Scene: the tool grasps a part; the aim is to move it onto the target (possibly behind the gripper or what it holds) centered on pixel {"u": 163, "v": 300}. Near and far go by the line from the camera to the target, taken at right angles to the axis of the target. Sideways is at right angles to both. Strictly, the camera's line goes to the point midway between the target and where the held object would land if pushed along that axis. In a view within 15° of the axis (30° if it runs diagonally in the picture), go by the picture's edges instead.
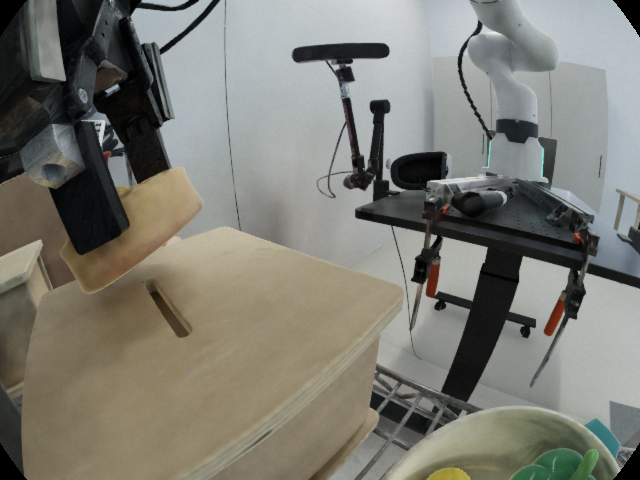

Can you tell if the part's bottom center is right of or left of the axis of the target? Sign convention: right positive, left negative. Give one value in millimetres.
-1.1
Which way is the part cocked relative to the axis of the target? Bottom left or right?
right
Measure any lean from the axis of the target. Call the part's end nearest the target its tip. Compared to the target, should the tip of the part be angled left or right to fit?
Left.
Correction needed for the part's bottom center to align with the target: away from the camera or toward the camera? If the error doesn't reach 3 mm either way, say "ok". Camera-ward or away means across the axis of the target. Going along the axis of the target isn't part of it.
toward
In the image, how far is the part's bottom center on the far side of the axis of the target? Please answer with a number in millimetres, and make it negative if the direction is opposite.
18.1
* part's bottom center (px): (143, 246)
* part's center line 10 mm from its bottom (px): (132, 228)
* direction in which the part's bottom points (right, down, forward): [0.38, 0.82, 0.43]
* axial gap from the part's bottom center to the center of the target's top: 20.5 mm
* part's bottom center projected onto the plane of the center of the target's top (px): (155, 284)
